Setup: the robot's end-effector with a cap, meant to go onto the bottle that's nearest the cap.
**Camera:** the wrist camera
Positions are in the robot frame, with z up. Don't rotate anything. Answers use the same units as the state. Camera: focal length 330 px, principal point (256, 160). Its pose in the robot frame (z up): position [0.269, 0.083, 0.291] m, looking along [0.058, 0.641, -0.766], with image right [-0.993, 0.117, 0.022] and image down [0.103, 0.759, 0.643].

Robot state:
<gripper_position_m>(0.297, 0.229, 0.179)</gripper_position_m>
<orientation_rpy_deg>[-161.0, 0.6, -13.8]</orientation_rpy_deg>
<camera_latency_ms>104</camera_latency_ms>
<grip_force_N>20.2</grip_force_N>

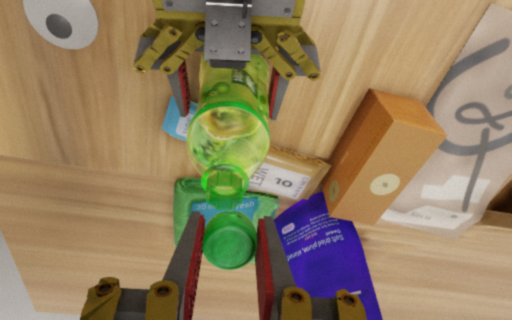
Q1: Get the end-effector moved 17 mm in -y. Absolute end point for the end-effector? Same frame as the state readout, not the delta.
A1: (0.297, 0.212, 0.179)
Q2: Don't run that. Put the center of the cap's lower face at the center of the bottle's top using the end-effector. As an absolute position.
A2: (0.302, 0.228, 0.153)
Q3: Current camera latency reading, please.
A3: 104 ms
